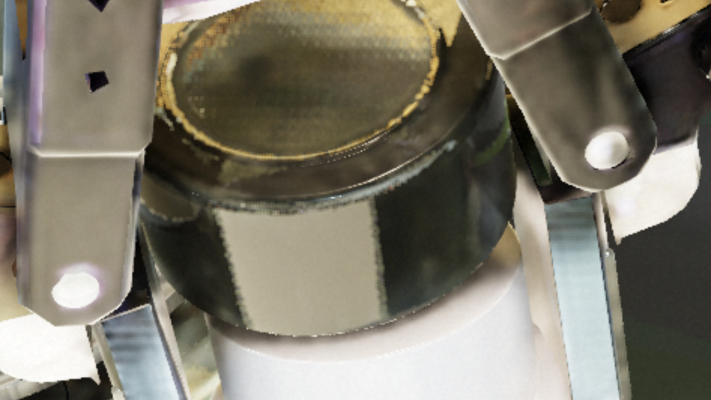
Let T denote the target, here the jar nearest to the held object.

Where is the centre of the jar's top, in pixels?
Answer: [360, 265]

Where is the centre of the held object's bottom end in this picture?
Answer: [329, 194]

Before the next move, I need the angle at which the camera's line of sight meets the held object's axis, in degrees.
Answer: 45 deg

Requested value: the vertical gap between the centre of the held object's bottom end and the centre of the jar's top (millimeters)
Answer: 7.9 mm

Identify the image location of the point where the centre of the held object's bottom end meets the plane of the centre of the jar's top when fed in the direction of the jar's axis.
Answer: [341, 250]

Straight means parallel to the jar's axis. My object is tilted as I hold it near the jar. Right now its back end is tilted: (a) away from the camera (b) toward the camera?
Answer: b

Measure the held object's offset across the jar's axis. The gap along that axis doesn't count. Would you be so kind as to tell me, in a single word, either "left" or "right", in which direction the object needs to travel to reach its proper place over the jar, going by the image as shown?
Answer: right

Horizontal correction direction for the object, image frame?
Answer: right

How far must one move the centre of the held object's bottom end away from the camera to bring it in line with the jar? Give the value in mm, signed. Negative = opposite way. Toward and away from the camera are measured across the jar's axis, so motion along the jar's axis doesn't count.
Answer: -4.3

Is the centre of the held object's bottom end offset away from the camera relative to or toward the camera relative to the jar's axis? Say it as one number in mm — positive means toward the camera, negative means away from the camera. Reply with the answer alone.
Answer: -4.3
